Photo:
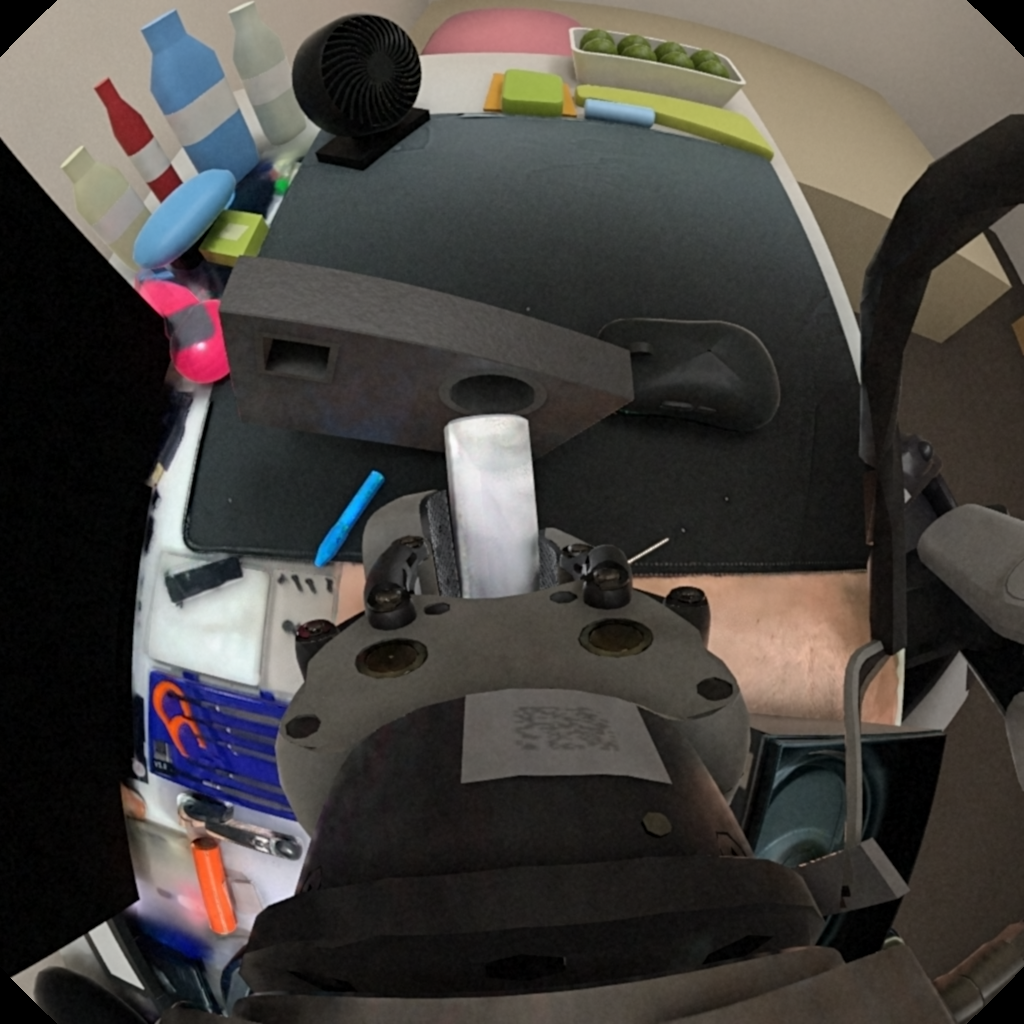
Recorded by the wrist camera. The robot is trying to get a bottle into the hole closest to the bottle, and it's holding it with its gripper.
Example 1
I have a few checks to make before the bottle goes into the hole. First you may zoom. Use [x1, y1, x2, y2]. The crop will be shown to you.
[300, 300, 660, 660]
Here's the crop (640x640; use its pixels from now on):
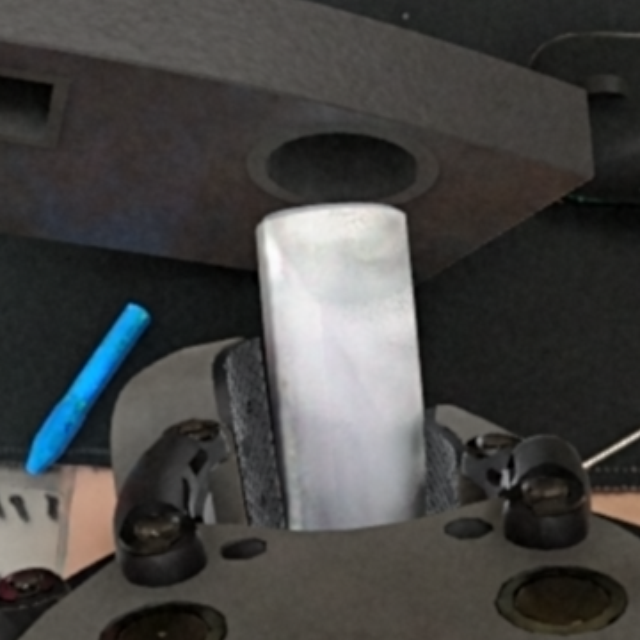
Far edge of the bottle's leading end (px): x=327, y=223
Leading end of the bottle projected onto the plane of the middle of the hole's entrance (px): x=331, y=174

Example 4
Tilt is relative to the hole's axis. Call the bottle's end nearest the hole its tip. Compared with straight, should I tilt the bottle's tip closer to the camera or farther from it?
Farther from the camera.

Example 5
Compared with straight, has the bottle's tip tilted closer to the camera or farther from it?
Closer to the camera.

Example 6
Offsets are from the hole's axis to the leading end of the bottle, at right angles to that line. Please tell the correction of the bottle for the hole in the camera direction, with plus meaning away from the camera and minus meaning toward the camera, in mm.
-1.8 mm
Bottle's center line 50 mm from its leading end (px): x=350, y=455
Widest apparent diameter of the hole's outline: 155 px
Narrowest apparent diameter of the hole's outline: 71 px
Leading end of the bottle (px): x=329, y=211
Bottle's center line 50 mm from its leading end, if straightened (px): x=320, y=455
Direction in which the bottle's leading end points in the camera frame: [-0.09, -1.00, -0.02]
